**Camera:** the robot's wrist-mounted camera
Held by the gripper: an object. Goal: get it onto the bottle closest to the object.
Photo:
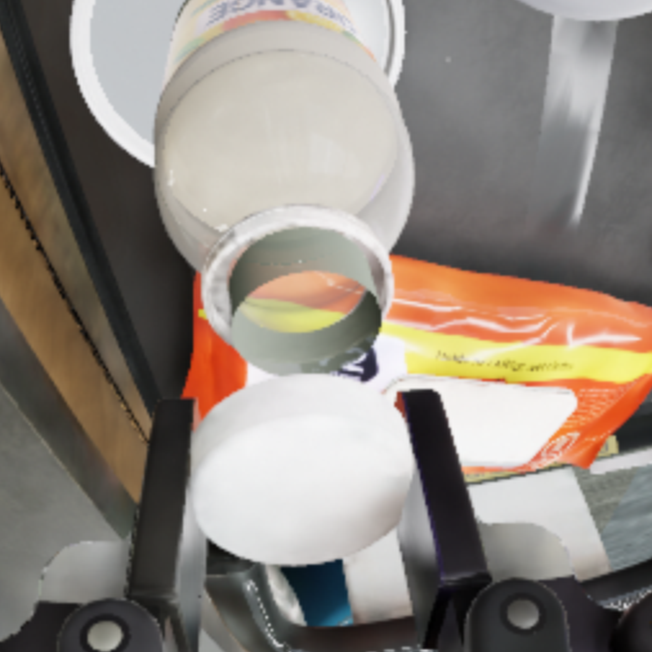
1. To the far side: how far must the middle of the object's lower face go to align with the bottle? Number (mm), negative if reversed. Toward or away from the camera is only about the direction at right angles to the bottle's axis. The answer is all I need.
-6.1
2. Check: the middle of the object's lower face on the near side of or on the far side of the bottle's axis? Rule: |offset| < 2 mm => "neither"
Far side
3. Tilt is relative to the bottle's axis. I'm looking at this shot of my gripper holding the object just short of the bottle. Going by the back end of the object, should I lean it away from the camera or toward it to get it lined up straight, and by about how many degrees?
Away from the camera, 10°
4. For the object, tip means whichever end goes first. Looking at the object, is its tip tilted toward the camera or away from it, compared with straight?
away
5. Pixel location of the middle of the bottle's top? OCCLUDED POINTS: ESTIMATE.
(298, 300)
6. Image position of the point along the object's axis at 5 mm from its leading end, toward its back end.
(304, 482)
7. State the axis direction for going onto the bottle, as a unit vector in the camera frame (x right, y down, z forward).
[-0.06, -0.71, 0.70]
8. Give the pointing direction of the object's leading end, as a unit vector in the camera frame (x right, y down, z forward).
[-0.06, -0.58, 0.81]
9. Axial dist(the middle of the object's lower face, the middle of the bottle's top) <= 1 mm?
No
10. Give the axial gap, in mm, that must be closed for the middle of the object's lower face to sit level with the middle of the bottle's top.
28.8 mm
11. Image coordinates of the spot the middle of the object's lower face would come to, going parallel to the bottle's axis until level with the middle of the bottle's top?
(286, 326)
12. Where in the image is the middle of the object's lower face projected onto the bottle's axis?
(316, 434)
